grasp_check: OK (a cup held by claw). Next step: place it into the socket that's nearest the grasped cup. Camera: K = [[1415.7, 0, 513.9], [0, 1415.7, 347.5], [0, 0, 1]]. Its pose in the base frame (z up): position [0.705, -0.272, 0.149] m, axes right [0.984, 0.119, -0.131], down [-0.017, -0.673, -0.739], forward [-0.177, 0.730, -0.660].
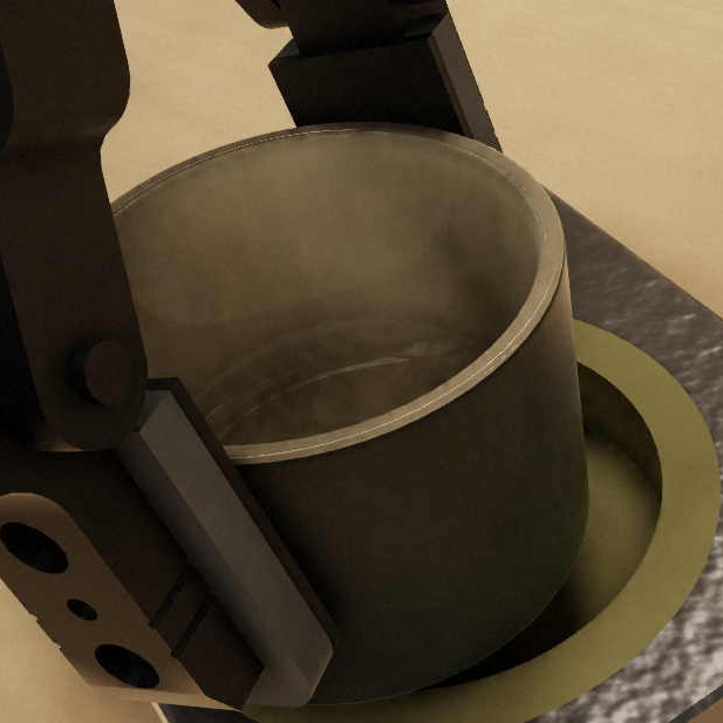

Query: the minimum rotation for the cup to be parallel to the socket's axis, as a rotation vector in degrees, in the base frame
[1, 0, 0]
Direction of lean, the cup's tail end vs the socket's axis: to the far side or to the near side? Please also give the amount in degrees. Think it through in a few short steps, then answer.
If it were straight, the cup would be seen about 43° from end-on
It's seen about 44° from end-on
Its tail end leans 44 - 43 = 1° to the far side, so its bottom points to the near side
So: 1° to the far side
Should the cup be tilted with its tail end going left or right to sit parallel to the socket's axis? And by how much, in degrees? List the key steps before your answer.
Bottom at (364, 517)
30 mm back along its center line: (311, 330)
If it were straight, that would be at (308, 333)
The difference has a component of 4.0 px right
At about 9.35 px/mm, that's 4.0 / 9.35 = 0.4 mm
Its tail end leans asin(0.4 / 30) = 1° that way, so its bottom points left
So: 1° left
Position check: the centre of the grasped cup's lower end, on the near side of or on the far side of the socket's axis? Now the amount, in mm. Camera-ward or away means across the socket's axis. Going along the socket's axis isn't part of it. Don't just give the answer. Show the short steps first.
Bottom at (364, 517), socket at (429, 493)
Gap along the axis ≈ 2.0 mm
Pushed straight in, it lands at (367, 528)
Its miss has a component of 16.3 px to the near side
Scale that way ≈ 5.9 px/mm
Offset = 16.3 / 5.9 = 2.8 mm
So: 2.8 mm to the near side
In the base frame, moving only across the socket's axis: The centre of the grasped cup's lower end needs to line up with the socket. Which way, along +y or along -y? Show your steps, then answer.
Move right ≈ 8.4 mm, along [0.93, 0.37, 0.00]
Move to the far side ≈ 2.8 mm, along [-0.37, 0.93, 0.00]
y: 8.4 × 0.37 + 2.8 × 0.93 = 5.7 mm
So: +y
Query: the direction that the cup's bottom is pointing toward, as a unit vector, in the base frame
[-0.01, -0.02, -1.00]
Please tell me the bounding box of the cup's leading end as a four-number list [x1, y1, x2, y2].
[141, 366, 589, 708]
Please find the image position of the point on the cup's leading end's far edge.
(328, 376)
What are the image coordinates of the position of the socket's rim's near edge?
(485, 677)
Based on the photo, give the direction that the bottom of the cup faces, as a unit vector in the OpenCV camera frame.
[0.12, 0.75, 0.65]
